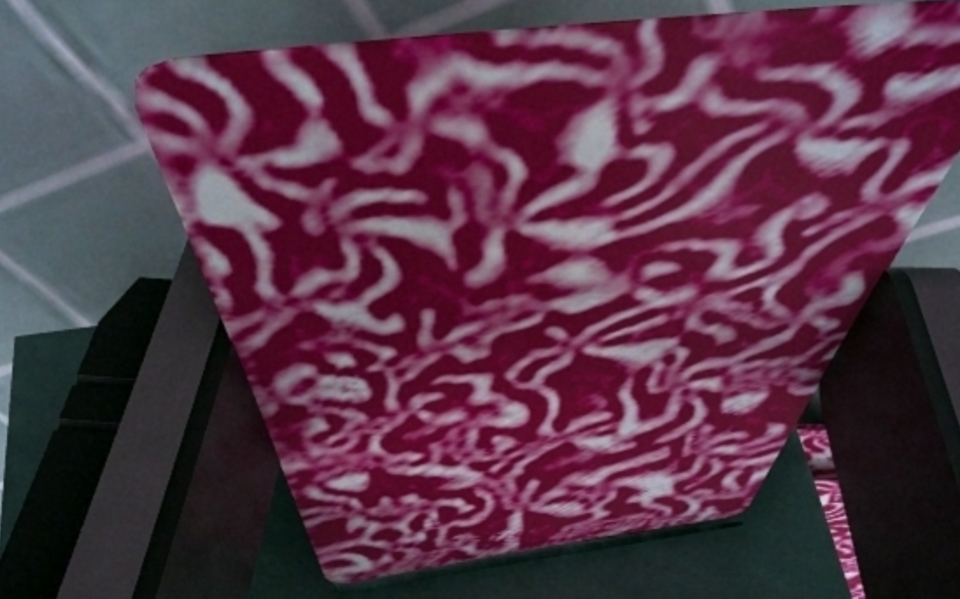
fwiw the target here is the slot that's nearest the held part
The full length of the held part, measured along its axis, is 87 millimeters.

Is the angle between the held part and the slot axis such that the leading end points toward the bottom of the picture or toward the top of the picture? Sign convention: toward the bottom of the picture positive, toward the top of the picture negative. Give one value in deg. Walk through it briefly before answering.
Leading end at [541, 548]
50 mm back along its center line: [567, 350]
If it were straight, that would be at [594, 442]
The difference has a component of 95.2 px toward the top of the picture
At about 10.88 px/mm, that's 95.2 / 10.88 = 8.8 mm
Its back end leans asin(8.8 / 50) = 10° that way, so its leading end points toward the bottom of the picture
Answer: 10

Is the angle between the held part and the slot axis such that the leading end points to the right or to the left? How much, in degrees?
right, 2°

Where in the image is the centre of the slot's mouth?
[542, 551]

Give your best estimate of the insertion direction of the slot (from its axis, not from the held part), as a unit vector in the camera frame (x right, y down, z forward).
[-0.05, 0.47, 0.88]

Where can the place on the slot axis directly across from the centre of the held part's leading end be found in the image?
[544, 547]

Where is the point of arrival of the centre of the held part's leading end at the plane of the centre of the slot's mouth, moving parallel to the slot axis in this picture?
[539, 552]
